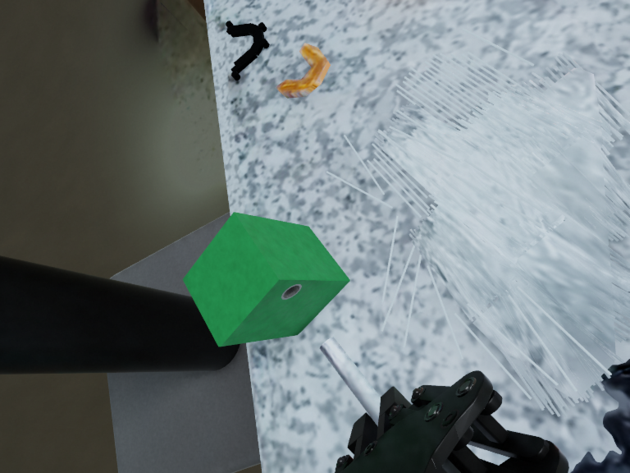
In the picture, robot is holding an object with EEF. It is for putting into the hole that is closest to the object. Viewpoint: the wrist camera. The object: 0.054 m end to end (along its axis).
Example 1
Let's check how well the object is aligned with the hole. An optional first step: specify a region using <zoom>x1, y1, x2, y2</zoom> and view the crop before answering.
<zoom>220, 230, 400, 410</zoom>
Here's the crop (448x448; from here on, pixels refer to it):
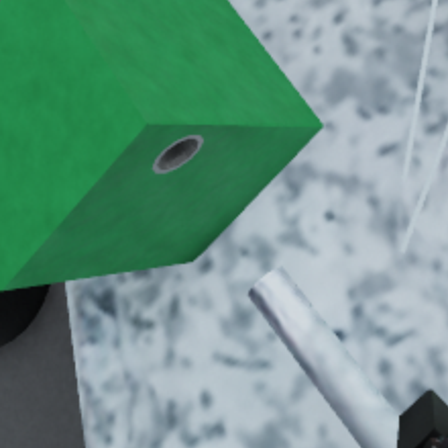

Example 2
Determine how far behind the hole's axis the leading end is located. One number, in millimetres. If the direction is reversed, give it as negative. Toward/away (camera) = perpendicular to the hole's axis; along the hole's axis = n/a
-4

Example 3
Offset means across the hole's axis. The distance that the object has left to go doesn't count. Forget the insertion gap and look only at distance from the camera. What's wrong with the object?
Too close to the camera.

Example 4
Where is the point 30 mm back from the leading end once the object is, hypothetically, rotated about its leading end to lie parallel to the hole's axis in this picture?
(369, 436)

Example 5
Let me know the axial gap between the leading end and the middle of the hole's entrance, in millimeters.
31 mm

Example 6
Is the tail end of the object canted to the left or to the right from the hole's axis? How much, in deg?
Right, 3 degrees

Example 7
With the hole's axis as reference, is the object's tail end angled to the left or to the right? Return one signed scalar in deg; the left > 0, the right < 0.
-3

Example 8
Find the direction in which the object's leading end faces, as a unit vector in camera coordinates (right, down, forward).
[-0.59, -0.68, 0.43]

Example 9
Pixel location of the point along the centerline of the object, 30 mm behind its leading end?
(378, 430)

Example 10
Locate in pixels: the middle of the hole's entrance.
(178, 154)

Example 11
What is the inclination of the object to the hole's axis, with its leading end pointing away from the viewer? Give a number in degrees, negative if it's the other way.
-2

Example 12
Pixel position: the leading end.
(265, 282)
